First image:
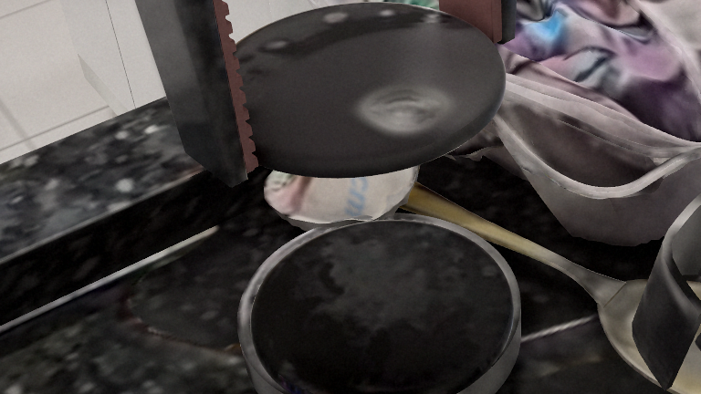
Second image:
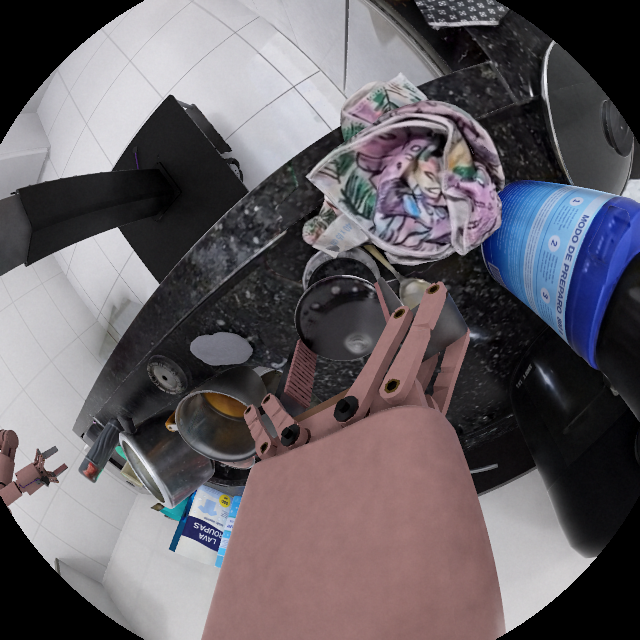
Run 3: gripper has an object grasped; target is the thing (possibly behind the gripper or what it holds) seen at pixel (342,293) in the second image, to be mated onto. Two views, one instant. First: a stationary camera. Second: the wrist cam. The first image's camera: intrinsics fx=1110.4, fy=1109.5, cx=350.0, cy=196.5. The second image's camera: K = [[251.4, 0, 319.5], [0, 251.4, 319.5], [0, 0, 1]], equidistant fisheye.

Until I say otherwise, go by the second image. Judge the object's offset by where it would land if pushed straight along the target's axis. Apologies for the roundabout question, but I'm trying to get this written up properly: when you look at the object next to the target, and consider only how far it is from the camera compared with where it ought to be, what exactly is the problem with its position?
It's too close to the camera
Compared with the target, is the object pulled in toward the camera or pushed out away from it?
Pulled in
